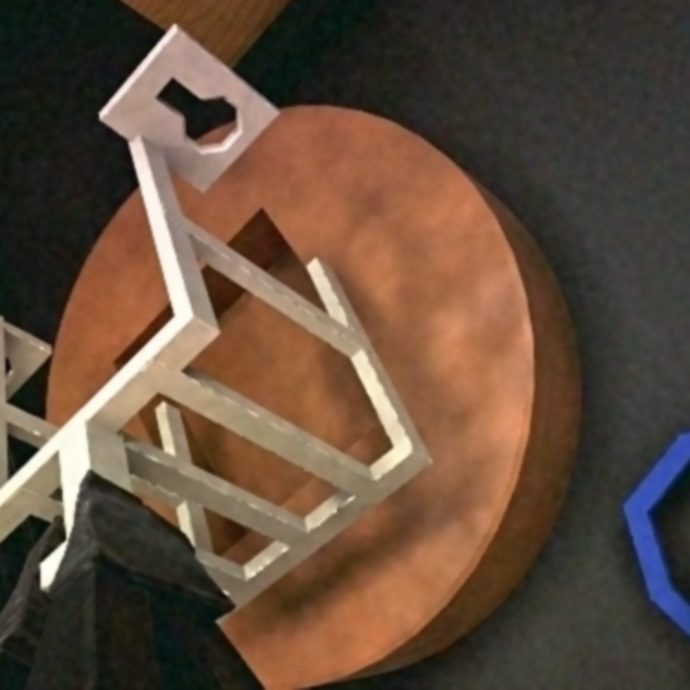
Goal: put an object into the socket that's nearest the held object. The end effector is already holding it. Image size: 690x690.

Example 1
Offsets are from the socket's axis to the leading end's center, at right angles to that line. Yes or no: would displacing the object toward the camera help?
No

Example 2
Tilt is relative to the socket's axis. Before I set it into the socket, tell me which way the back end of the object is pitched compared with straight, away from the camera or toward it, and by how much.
Away from the camera by 14.3°

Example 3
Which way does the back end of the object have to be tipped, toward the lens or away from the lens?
Toward the lens

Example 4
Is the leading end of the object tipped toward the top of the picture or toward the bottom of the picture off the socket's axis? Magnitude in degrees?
Down, 12.6 degrees

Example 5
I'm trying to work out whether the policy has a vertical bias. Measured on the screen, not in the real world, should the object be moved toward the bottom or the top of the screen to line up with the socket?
Top

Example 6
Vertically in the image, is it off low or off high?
Low

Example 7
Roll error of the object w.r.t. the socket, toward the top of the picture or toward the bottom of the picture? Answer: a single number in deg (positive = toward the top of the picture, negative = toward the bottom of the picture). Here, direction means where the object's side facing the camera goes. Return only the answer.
-1.0

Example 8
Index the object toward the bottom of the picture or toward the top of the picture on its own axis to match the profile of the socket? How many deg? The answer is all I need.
Up, 1.0 degrees

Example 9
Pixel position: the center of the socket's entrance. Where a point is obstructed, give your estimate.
(237, 379)

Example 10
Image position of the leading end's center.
(279, 436)

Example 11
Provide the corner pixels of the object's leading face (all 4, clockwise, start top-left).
(171, 417), (332, 268), (434, 462), (219, 625)

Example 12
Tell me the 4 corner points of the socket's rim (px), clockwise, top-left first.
(262, 206), (403, 402), (211, 563), (112, 362)

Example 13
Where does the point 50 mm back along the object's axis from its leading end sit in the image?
(133, 355)

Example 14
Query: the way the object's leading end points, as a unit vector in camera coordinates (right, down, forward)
[0.74, 0.44, 0.51]

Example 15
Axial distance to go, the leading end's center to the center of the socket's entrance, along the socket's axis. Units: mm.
12.6 mm

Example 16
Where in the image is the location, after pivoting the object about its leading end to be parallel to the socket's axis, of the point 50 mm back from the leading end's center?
(151, 410)

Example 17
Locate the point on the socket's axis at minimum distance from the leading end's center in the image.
(211, 372)

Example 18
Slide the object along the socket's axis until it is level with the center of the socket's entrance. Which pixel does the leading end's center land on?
(305, 441)
